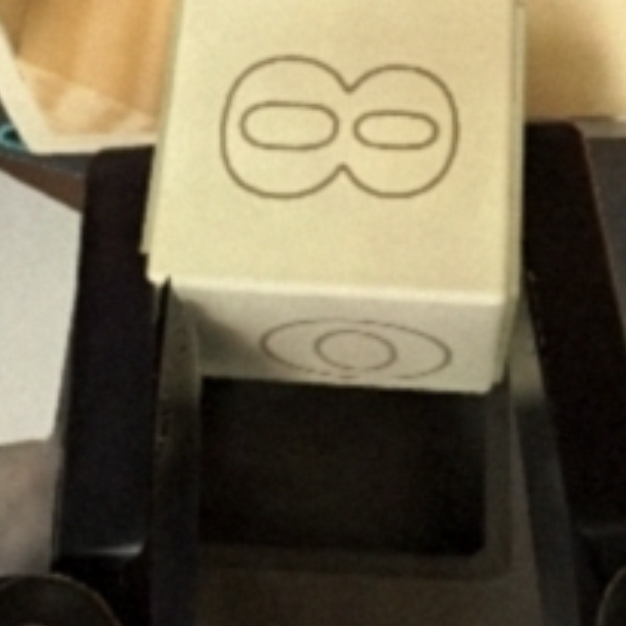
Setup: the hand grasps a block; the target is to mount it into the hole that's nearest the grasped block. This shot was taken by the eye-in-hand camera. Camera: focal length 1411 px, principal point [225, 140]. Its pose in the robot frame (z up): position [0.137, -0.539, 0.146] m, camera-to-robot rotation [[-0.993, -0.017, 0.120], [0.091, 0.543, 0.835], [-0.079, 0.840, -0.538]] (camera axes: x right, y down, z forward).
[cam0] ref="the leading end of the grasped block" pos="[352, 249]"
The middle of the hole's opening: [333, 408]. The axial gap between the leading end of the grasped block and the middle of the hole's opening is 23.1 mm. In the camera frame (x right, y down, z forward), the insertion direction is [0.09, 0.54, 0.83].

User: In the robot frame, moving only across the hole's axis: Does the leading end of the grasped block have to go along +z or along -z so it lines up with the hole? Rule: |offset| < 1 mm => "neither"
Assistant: +z
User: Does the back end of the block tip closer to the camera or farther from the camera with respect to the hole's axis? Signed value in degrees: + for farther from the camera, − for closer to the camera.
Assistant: -8.7
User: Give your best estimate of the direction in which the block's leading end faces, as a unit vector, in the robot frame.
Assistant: [0.00, 0.99, -0.15]
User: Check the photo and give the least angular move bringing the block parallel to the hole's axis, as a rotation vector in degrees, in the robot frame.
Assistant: [9, 0, 0]
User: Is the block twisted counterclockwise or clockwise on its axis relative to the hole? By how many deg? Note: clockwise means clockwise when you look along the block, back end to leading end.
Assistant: 1.5° clockwise
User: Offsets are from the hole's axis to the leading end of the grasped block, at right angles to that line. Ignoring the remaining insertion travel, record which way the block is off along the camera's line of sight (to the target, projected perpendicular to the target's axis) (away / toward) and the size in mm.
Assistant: Away, 7.7 mm
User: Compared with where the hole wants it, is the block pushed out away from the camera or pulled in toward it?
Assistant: Pushed out
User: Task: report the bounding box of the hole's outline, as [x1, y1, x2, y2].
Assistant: [169, 277, 490, 559]
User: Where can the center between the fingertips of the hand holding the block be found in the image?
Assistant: [332, 183]
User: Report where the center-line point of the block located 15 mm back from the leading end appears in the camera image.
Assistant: [348, 193]
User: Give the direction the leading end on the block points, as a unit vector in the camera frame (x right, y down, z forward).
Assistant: [0.10, 0.41, 0.91]
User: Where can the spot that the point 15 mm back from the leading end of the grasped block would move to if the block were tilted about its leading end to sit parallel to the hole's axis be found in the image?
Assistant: [349, 171]
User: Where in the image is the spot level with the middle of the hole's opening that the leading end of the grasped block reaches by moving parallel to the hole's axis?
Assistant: [355, 345]
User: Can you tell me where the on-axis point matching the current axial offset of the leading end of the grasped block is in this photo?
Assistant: [327, 318]
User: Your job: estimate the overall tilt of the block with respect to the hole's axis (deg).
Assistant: 8.8
